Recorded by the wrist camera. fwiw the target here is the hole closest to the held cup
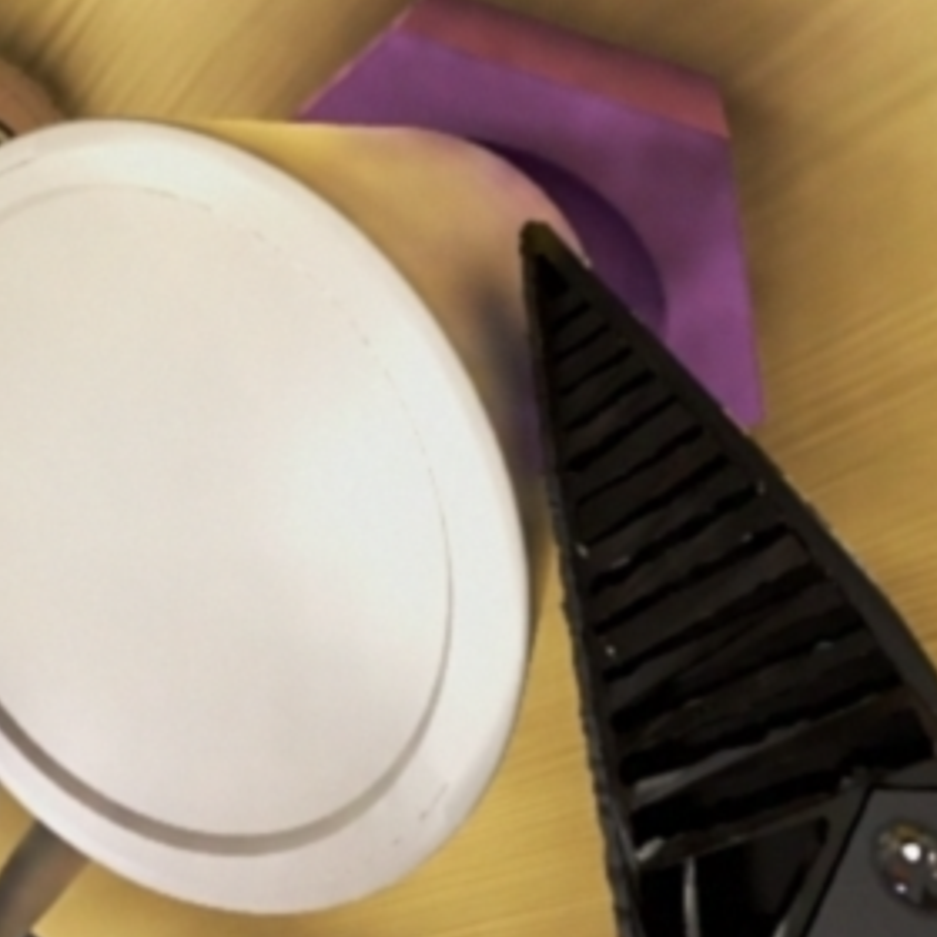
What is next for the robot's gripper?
Swing the held cup's tail end 11 degrees right and 17 degrees to the far side, pivoting on its leading end. Shift the held cup 11.3 mm right and 2.4 mm to the far side. Then slide it straight in.
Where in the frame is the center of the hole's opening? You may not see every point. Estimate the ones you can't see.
(468, 306)
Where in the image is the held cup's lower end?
(408, 315)
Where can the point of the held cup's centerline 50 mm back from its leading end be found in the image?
(302, 397)
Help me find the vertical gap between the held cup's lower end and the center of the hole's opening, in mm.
13.3 mm
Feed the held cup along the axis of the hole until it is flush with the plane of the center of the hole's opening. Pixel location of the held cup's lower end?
(421, 280)
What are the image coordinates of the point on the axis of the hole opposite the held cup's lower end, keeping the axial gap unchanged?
(458, 343)
